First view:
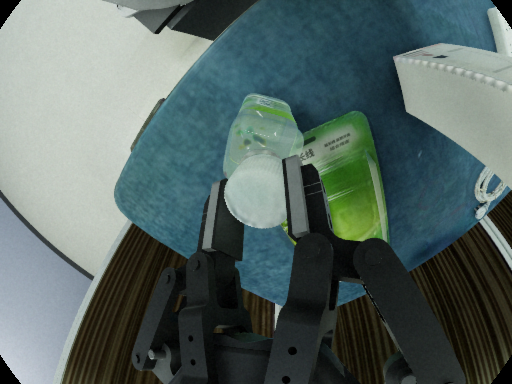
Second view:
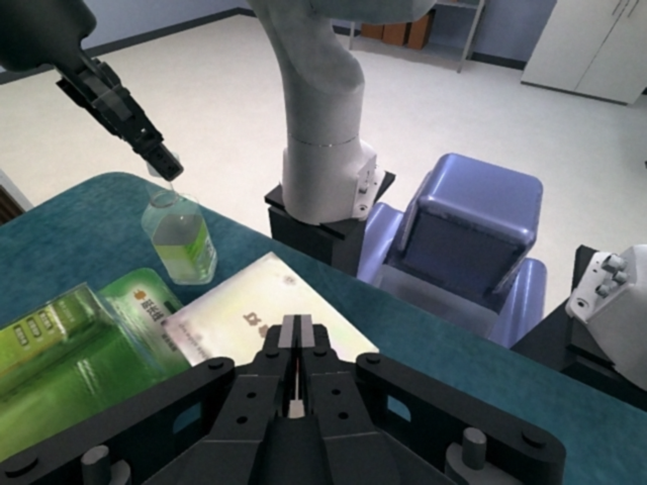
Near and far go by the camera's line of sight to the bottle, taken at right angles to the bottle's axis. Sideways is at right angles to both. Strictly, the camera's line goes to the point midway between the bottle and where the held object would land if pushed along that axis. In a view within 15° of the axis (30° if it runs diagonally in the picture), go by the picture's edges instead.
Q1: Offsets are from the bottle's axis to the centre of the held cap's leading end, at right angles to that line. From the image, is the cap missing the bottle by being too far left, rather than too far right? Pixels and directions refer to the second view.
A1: No
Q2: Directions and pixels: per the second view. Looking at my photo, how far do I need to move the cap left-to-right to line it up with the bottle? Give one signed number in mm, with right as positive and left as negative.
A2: -12.2 mm
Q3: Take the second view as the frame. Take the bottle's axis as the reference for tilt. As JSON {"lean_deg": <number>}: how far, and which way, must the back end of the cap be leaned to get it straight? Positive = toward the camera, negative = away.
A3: {"lean_deg": 9}
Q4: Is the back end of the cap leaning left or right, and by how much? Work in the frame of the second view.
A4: Right, 8°
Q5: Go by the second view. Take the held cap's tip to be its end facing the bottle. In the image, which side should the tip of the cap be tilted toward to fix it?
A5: Right
